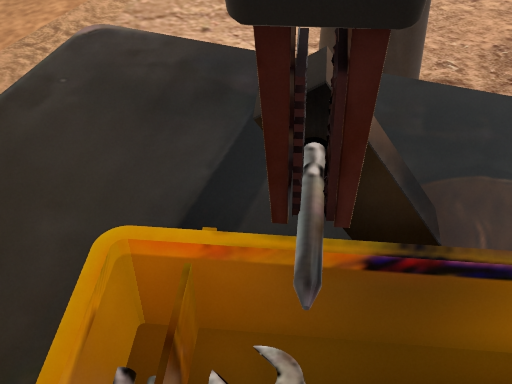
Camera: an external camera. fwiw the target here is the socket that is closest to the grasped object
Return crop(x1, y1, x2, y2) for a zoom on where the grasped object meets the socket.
crop(240, 80, 410, 250)
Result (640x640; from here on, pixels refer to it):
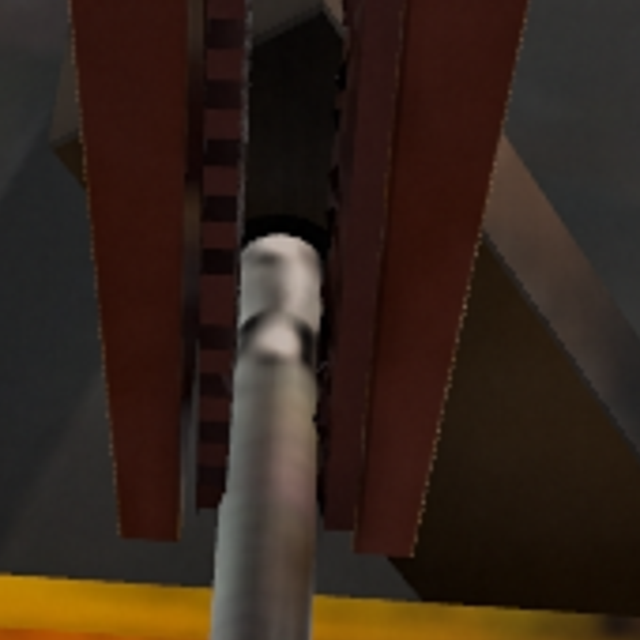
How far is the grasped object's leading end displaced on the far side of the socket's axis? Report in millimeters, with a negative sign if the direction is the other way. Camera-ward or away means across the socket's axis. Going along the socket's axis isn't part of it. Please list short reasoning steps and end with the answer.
Leading end at (280, 265), socket at (278, 265)
Gap along the axis ≈ 5.2 mm
Pushed straight in, it lands at (281, 222)
Its miss has a component of 43.7 px towards the camera
Scale that way ≈ 10.33 px/mm
Offset = 43.7 / 10.33 = 4.2 mm
So: -4.2
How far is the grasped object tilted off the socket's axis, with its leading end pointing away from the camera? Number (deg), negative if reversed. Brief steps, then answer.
If it were straight, the grasped object would be seen about 39° from end-on
It's seen about 39° from end-on
Its back end leans 39 - 39 = 0°
So: 0
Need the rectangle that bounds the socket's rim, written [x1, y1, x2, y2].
[213, 214, 343, 315]
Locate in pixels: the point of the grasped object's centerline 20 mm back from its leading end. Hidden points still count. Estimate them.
(270, 454)
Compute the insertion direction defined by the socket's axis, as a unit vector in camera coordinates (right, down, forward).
[0.10, -0.68, 0.73]
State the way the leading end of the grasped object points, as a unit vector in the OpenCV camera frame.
[0.10, -0.68, 0.72]
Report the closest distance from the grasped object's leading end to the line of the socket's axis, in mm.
4.2
